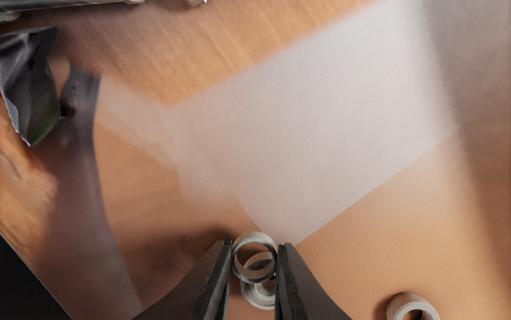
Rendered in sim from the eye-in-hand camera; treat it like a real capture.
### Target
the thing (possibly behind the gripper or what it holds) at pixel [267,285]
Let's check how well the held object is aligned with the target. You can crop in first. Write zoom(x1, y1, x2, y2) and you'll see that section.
zoom(120, 100, 340, 320)
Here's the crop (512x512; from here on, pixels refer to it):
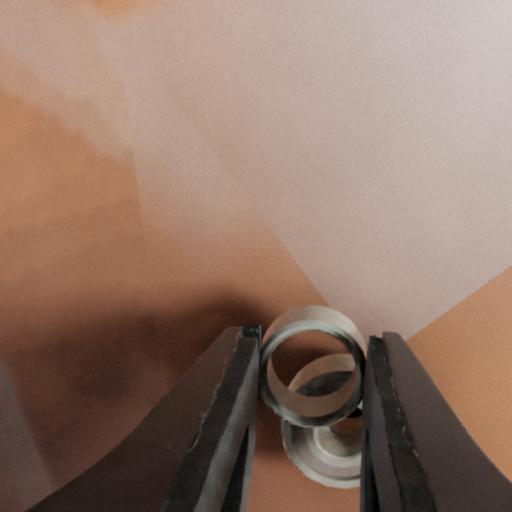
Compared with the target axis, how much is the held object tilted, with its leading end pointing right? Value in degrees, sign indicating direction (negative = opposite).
1
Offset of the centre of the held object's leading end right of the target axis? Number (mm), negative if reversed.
-5
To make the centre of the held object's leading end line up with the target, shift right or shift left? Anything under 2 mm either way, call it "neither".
Right
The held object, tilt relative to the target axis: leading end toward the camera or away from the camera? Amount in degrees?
0°
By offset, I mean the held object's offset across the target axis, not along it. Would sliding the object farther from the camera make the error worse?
No
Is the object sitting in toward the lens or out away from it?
in
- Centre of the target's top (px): (343, 432)
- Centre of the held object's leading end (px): (313, 355)
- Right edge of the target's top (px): (406, 433)
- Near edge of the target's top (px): (343, 372)
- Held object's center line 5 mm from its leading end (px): (312, 369)
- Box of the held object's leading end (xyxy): [261, 304, 366, 404]
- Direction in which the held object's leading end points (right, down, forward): [0.04, -0.12, 0.99]
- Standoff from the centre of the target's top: 2 mm
